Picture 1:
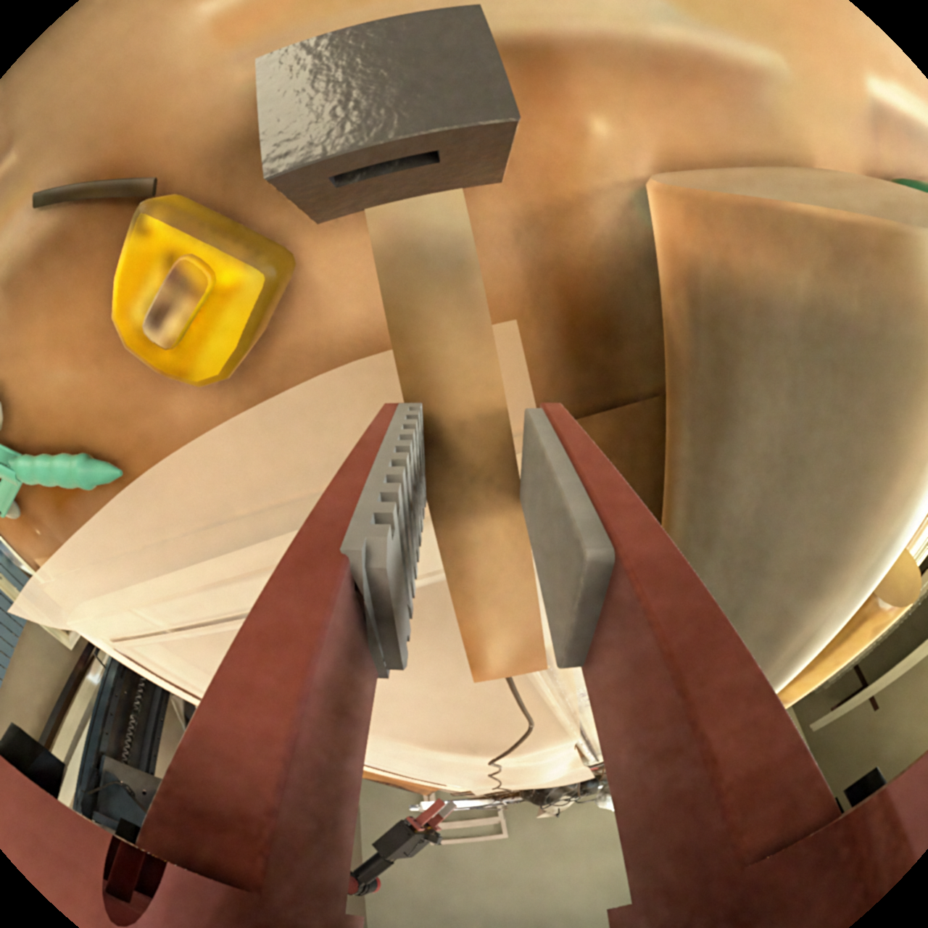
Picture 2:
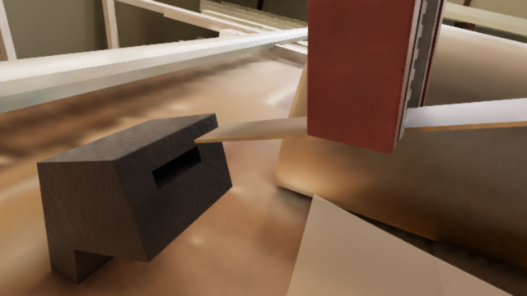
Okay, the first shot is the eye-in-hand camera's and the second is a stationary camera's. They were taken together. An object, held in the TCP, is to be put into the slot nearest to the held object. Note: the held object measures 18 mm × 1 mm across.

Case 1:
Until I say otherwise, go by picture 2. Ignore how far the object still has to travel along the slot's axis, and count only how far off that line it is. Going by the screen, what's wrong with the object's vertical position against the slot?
It's high

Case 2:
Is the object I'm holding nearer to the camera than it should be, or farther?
It's farther than it should be.
